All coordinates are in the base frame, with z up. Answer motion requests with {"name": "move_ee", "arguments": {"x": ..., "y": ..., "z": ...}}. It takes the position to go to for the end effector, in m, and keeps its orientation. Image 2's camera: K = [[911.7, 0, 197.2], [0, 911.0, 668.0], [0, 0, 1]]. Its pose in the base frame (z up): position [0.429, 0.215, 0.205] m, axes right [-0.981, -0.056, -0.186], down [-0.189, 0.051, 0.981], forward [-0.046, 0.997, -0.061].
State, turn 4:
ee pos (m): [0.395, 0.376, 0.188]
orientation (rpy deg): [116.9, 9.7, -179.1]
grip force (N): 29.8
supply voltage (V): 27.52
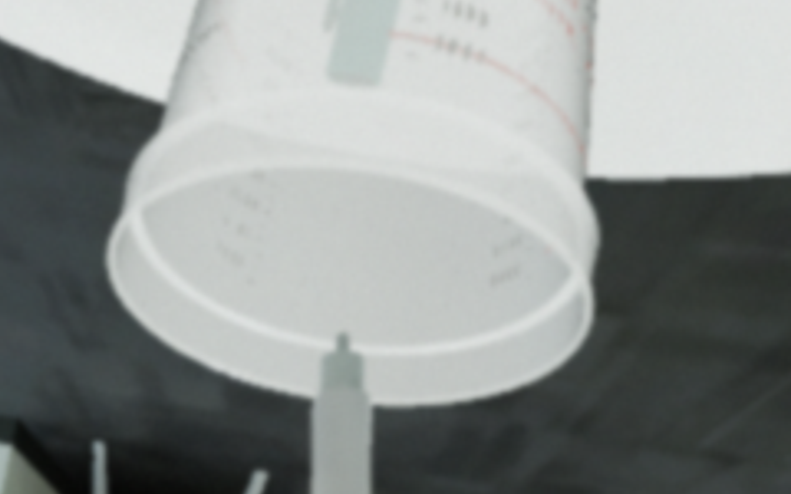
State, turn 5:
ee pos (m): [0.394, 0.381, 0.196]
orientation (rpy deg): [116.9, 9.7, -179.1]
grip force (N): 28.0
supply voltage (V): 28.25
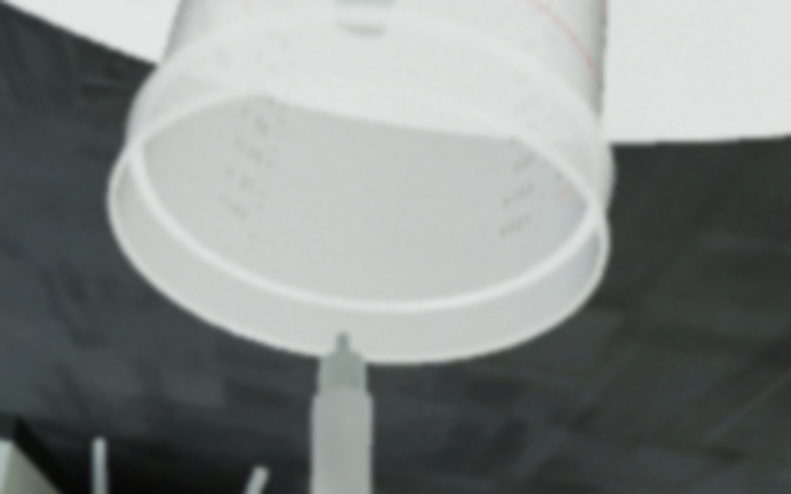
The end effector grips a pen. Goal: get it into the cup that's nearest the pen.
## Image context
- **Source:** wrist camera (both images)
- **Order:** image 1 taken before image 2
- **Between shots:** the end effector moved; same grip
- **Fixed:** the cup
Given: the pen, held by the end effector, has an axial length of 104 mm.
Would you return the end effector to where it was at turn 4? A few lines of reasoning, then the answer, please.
Now at [0.394, 0.381, 0.196]
Move by [0.001, -0.005, -0.008]
x: 0.394 + 0.001 = 0.395
y: 0.381 - 0.005 = 0.376
z: 0.196 - 0.008 = 0.188
Final answer: {"name": "move_ee", "arguments": {"x": 0.395, "y": 0.376, "z": 0.188}}

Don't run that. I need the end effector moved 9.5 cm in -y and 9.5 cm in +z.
{"name": "move_ee", "arguments": {"x": 0.394, "y": 0.286, "z": 0.291}}
